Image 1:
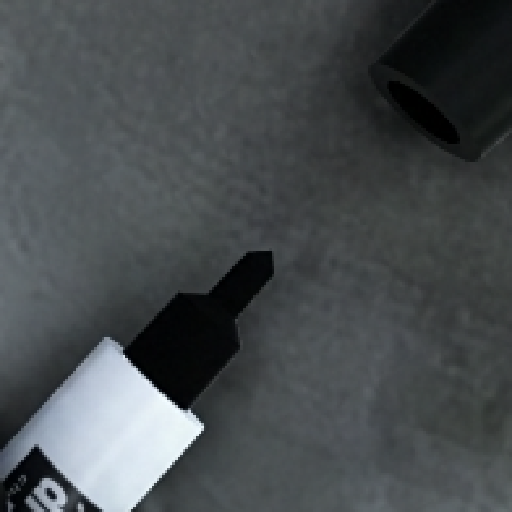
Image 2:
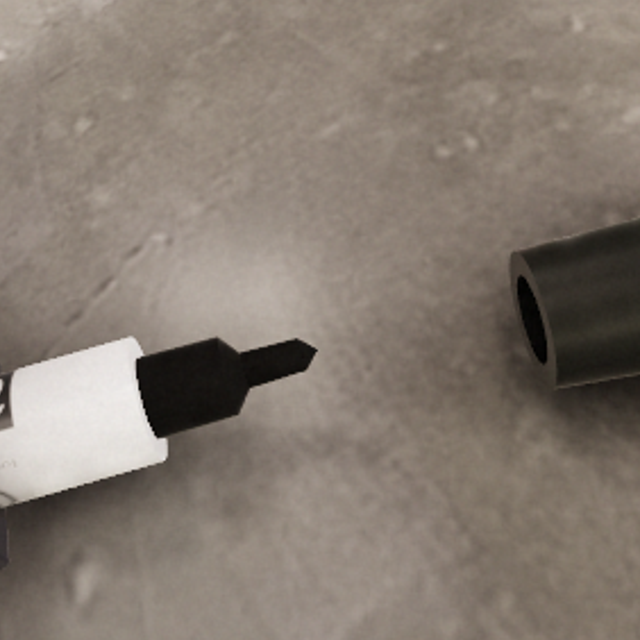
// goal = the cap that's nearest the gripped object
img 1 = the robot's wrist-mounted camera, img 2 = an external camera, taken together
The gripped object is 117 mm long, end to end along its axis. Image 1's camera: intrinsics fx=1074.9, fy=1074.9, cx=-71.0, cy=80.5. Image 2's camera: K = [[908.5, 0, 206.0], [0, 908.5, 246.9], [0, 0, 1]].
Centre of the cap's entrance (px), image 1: (422, 112)
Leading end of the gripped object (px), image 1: (272, 250)
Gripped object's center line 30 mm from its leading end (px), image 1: (103, 437)
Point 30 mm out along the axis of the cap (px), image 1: (240, 283)
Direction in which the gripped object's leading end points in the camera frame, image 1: [0.67, -0.74, -0.01]
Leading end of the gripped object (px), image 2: (318, 349)
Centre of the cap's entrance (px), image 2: (531, 319)
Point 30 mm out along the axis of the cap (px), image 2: (278, 375)
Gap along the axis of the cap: 24.7 mm
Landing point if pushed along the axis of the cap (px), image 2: (529, 302)
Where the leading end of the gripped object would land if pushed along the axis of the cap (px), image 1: (424, 106)
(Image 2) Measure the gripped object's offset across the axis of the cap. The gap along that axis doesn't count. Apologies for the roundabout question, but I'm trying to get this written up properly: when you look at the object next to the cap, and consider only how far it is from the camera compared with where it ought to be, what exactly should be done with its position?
Move it farther from the camera
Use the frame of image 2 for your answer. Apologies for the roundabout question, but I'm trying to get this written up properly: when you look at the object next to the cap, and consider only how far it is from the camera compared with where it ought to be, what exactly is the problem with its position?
It's too close to the camera
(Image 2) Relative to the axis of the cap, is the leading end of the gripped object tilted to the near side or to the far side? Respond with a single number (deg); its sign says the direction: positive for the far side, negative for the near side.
+3
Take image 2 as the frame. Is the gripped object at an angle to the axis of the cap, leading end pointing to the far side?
Yes
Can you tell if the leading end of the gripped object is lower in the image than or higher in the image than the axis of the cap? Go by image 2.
Higher
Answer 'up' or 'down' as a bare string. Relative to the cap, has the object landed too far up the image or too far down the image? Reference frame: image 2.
up
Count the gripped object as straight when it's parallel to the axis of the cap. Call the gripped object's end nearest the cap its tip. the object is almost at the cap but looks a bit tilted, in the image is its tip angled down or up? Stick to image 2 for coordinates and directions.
its tip is angled up.
